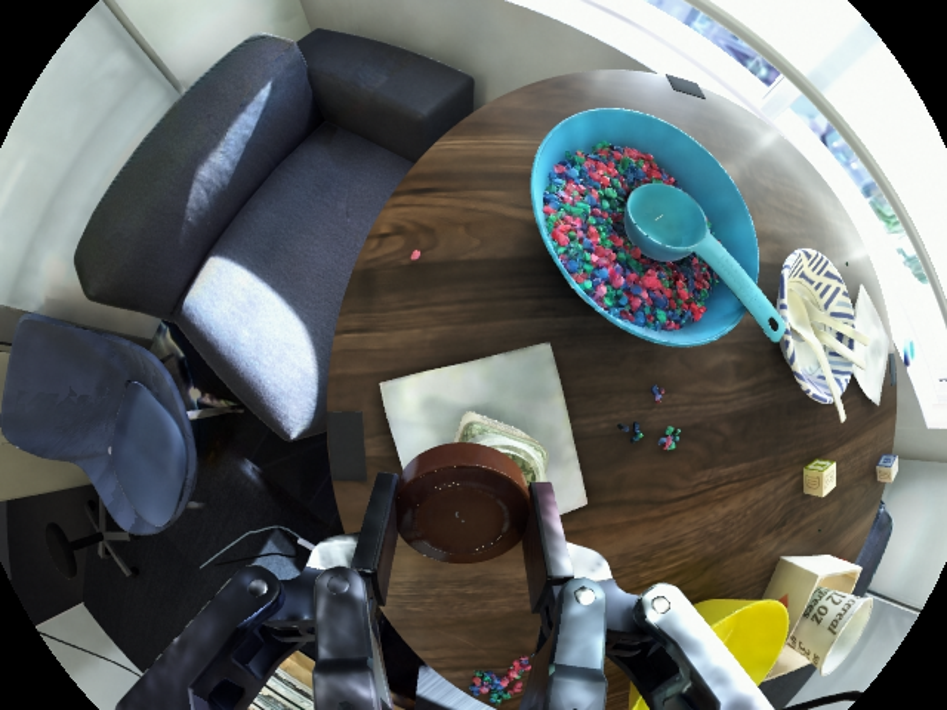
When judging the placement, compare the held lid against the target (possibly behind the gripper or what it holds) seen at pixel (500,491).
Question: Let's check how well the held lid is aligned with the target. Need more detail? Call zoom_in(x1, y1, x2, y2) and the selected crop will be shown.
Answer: zoom_in(260, 280, 590, 610)
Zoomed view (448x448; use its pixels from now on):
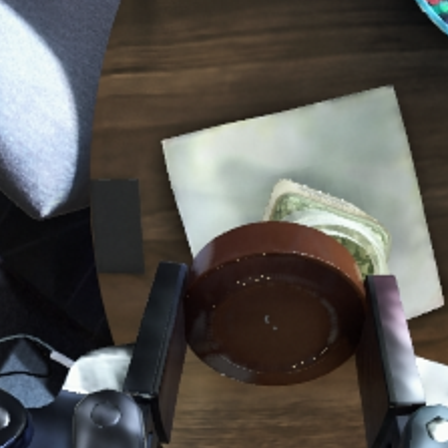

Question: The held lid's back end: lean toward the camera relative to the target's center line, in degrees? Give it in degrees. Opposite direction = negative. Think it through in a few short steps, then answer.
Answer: Leading end at (274, 295)
10 mm back along its center line: (274, 322)
If it were straight, that would be at (274, 307)
The difference has a component of 15.1 px away from the camera
At about 3.96 px/mm, that's 15.1 / 3.96 = 3.8 mm
Its back end leans asin(3.8 / 10) = 22° that way, so its leading end points toward the camera
So: -22

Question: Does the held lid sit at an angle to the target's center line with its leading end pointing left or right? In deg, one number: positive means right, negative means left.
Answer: 5

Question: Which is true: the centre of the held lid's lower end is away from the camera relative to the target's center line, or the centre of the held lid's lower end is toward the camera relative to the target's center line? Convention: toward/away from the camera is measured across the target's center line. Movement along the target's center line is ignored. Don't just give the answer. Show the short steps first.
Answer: Leading end at (274, 295), target at (326, 288)
Gap along the axis ≈ 15.7 mm
Pushed straight on, it lands at (273, 279)
Its miss has a component of 20.1 px toward the camera
Scale that way ≈ 3.32 px/mm
Offset = 20.1 / 3.32 = 6.1 mm
So: toward

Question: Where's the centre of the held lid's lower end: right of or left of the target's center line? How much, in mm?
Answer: 13.9 mm left

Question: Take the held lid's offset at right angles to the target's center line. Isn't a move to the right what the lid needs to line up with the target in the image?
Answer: Yes

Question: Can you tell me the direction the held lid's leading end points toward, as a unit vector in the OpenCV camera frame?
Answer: [-0.04, -0.30, 0.95]

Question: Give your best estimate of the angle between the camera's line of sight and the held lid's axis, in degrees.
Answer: 40
